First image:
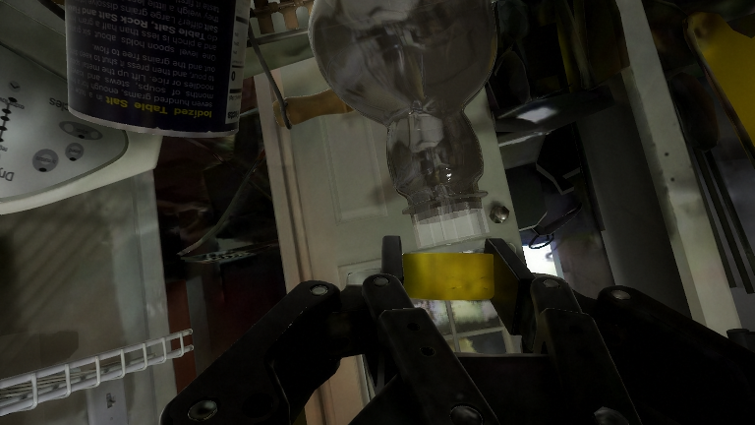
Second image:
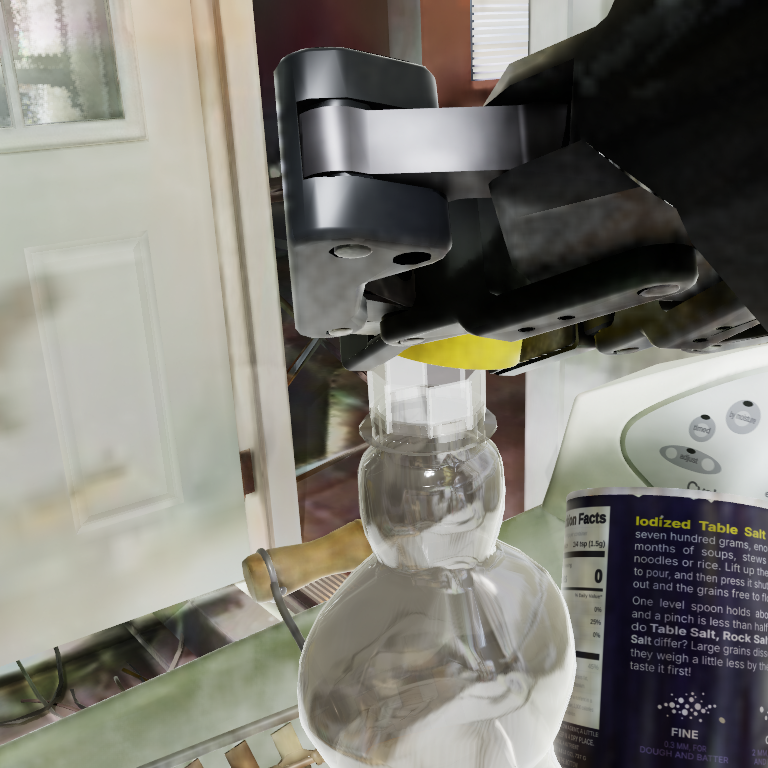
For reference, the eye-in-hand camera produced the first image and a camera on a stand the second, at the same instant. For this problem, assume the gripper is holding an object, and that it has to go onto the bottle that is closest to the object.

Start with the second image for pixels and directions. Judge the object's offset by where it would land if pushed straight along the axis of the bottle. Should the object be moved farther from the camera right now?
Yes
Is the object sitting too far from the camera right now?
No
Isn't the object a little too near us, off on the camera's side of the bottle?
Yes
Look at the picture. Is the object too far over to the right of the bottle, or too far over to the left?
right
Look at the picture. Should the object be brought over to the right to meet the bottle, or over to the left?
left
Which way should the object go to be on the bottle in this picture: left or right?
left
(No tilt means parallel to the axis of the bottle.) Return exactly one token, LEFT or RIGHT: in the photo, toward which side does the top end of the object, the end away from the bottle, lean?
RIGHT
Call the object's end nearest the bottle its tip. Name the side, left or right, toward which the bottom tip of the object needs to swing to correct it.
right
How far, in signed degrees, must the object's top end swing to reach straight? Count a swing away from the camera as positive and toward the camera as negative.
-6°
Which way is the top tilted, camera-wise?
Away from the camera.
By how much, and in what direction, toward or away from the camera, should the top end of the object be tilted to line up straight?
6° toward the camera
